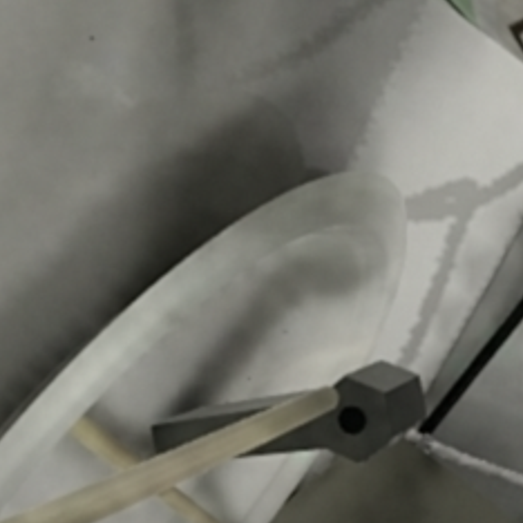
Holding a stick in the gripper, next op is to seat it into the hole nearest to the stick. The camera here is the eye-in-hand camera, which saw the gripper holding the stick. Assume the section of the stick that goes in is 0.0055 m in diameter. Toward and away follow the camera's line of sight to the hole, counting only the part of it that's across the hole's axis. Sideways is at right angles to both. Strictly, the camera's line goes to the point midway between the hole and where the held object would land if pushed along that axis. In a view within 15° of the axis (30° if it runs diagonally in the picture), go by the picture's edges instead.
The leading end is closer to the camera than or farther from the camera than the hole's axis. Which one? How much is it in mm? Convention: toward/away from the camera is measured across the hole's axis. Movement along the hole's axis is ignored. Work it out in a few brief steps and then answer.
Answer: Leading end at (327, 397), hole at (352, 420)
Gap along the axis ≈ 28.1 mm
Pushed straight in, it lands at (371, 378)
Its miss has a component of 35.5 px closer to the camera
Scale that way ≈ 3.78 px/mm
Offset = 35.5 / 3.78 = 9.4 mm
Answer: Closer, 9.4 mm
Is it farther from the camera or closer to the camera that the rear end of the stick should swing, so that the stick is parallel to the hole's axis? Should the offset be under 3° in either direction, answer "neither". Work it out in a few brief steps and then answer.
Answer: If it were straight, the stick would be seen about 24° from end-on
It's seen about 25° from end-on
Its rear end leans 25 - 24 = 1° farther from the camera, so its leading end points closer to the camera
Answer: neither
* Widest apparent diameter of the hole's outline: 30 px
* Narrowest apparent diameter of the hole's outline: 27 px
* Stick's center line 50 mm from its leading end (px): (221, 445)
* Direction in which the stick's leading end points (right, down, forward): [0.46, -0.05, 0.89]
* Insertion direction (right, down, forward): [0.46, -0.04, 0.89]
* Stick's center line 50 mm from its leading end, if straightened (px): (222, 443)
